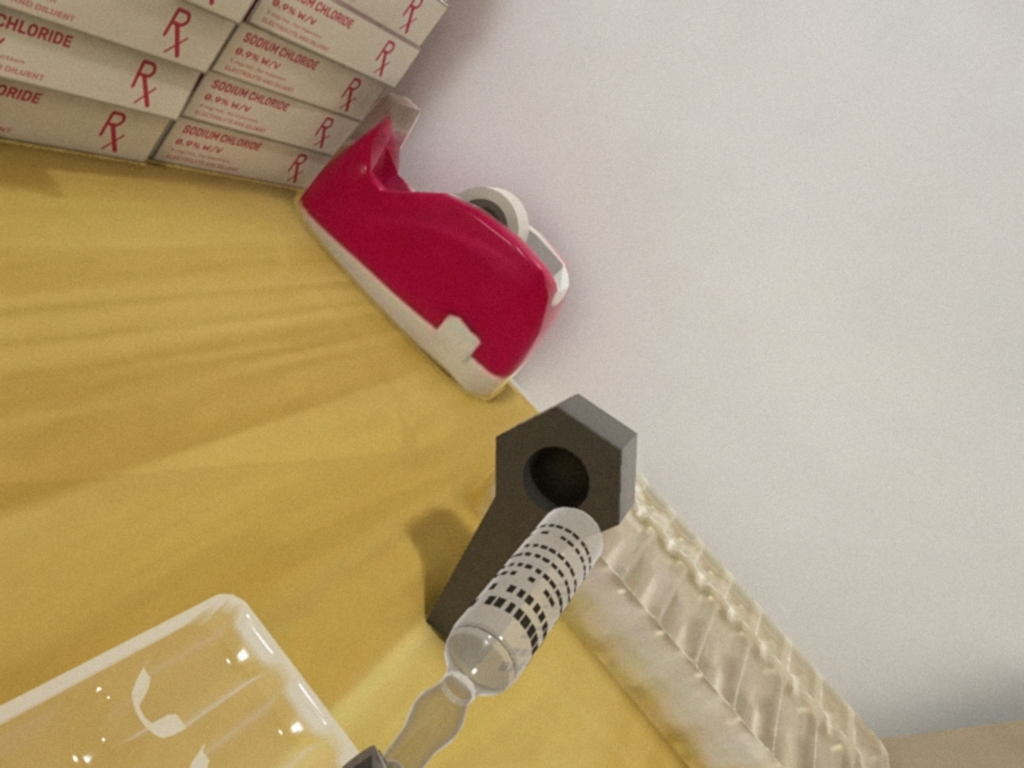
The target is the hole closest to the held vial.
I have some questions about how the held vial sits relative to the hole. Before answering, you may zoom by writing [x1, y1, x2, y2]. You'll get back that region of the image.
[440, 410, 780, 750]
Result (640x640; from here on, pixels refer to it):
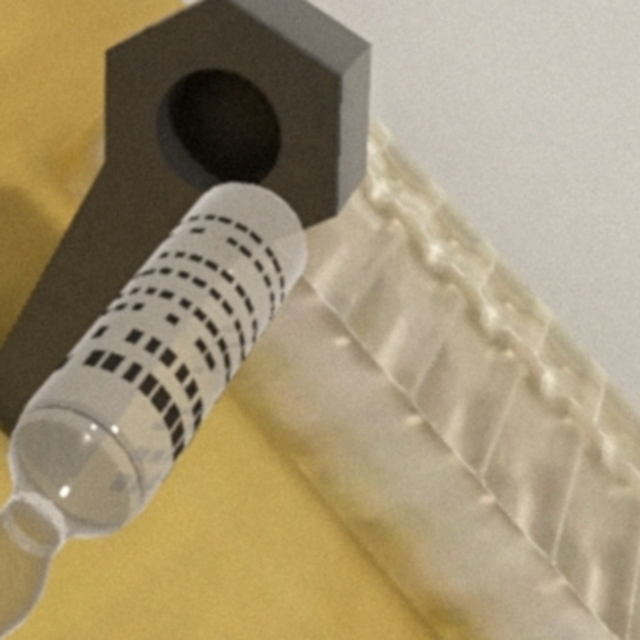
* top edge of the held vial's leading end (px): x=248, y=178
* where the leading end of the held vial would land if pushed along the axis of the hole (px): x=268, y=214
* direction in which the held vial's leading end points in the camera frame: [0.46, -0.36, 0.81]
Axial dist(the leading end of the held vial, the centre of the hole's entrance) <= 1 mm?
no
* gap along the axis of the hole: 8 mm
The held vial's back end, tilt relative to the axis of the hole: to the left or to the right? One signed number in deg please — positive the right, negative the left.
-7
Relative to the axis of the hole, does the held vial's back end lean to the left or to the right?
left
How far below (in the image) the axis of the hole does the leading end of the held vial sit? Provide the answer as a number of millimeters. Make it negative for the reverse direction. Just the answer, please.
12
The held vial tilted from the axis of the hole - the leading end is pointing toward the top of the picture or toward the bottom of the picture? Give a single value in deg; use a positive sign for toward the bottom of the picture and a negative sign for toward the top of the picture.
-13
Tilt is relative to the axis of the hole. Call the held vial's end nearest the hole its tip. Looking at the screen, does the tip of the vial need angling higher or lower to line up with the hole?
Lower
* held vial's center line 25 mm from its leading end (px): x=178, y=332
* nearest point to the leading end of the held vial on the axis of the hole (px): x=200, y=147
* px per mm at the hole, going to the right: 6.4
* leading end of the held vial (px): x=253, y=232
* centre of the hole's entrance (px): x=217, y=132
